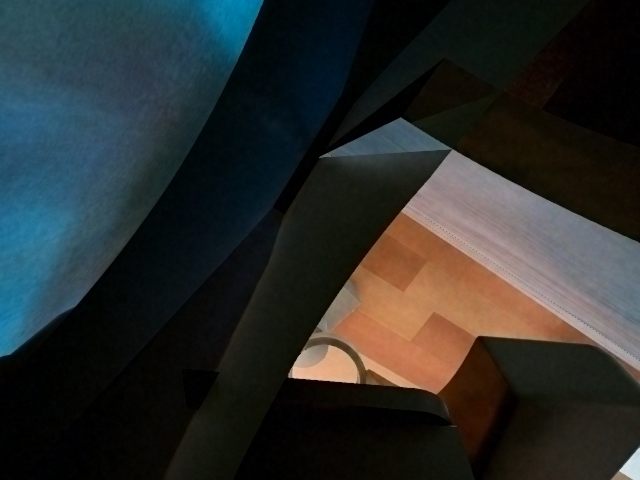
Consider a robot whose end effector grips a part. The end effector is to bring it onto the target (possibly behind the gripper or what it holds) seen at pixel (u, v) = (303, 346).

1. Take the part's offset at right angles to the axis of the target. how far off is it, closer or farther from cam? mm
farther, 2.8 mm

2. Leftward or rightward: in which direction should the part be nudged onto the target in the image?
Leftward

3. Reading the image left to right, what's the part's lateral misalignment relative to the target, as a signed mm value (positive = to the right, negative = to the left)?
+11.3 mm

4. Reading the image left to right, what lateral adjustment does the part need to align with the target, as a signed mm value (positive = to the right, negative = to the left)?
-11.3 mm

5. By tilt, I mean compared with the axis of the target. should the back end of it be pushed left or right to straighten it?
right

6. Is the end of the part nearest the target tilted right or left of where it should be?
right

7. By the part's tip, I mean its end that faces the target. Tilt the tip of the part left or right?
Left

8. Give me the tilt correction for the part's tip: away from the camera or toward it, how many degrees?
Toward the camera, 22°

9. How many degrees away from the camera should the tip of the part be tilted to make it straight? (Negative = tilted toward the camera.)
-22°
